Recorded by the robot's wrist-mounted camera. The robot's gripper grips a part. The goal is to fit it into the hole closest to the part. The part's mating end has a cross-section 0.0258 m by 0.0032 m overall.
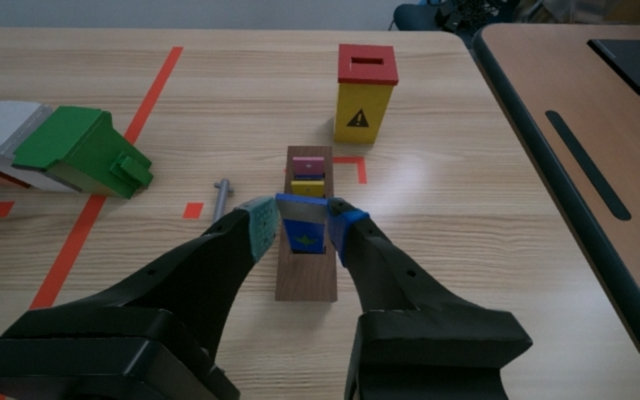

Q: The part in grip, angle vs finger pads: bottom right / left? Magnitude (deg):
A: Left, 1°
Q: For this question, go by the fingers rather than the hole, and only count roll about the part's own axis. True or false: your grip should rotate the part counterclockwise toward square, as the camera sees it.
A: True
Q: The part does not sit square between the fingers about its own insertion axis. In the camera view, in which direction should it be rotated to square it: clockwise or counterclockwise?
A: Counterclockwise
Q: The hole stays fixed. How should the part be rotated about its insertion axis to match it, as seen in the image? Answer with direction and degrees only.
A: counterclockwise 8 degrees
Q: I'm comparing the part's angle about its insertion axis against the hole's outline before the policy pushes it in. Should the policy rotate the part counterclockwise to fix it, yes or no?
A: Yes.
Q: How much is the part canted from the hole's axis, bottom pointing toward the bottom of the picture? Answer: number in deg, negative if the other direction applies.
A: 5
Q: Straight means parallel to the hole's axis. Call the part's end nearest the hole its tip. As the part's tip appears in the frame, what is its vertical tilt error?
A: Tip tilted down
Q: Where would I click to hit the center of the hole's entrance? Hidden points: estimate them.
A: (307, 250)
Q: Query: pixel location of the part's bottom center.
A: (307, 249)
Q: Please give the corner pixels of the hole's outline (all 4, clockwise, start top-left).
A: (289, 246), (325, 246), (325, 254), (289, 254)
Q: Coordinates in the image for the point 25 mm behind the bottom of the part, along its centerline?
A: (305, 237)
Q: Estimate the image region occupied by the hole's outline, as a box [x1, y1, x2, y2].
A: [289, 246, 325, 254]
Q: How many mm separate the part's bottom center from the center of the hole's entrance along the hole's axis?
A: Unclear from nearly end-on: about 0 to 17 mm. A side view would help.
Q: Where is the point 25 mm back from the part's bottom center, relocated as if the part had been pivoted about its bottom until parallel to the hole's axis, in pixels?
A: (305, 240)
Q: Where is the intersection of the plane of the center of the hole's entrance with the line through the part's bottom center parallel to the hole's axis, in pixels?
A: (307, 250)
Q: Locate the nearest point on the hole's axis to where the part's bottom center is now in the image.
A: (307, 249)
